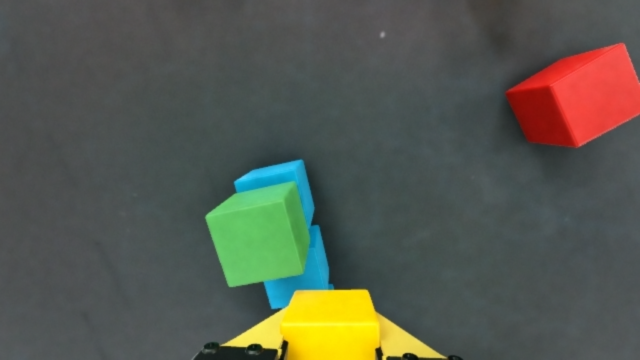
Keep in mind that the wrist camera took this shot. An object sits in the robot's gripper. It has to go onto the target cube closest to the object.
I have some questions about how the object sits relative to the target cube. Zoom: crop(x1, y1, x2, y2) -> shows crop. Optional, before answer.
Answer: crop(190, 130, 420, 360)
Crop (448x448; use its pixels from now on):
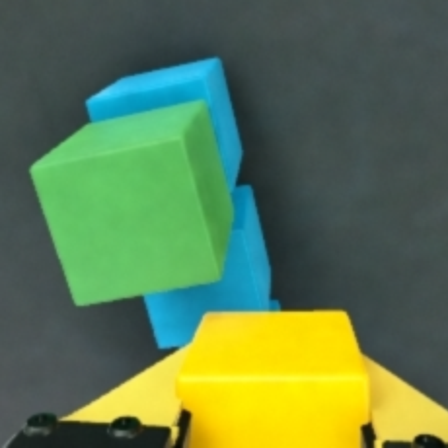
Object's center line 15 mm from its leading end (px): (275, 424)
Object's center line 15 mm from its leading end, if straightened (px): (276, 447)
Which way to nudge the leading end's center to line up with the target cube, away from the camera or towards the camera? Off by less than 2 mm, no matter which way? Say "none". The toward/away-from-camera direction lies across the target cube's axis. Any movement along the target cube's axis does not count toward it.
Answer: none
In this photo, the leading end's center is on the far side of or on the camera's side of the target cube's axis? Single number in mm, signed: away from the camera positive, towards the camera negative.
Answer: 1.5
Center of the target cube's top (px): (199, 292)
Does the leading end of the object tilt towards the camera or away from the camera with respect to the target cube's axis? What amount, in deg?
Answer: 16 degrees away
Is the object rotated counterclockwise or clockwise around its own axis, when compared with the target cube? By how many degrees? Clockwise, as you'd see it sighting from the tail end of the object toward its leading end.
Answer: 10 degrees clockwise
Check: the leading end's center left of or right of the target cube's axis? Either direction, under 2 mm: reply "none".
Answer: Right
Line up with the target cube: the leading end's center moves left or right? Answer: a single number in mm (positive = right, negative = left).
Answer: -20.4
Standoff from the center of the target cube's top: 25.6 mm
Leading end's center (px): (277, 384)
